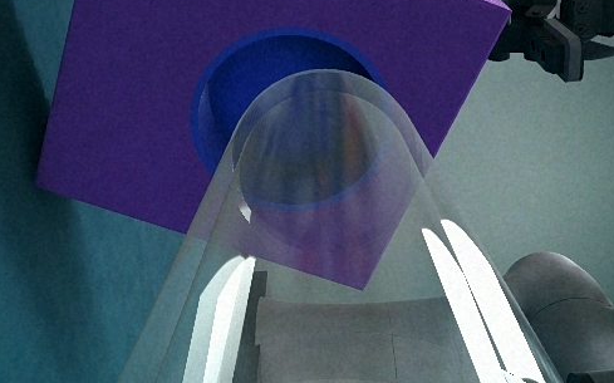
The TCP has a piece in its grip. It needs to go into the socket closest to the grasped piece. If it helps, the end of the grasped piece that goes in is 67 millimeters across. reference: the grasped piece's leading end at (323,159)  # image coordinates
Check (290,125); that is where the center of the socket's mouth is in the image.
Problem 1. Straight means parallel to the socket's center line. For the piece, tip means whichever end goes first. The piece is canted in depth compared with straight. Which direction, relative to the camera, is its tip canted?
Away from the camera
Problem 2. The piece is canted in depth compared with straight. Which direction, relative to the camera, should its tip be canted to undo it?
Toward the camera
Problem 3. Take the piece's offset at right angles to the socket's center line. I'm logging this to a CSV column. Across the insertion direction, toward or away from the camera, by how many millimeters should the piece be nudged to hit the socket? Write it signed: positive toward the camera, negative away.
9.5
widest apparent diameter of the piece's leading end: 184 px
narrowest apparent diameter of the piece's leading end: 175 px
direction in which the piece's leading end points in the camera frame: [0.05, -0.26, 0.96]
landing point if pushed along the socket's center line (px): (323,148)
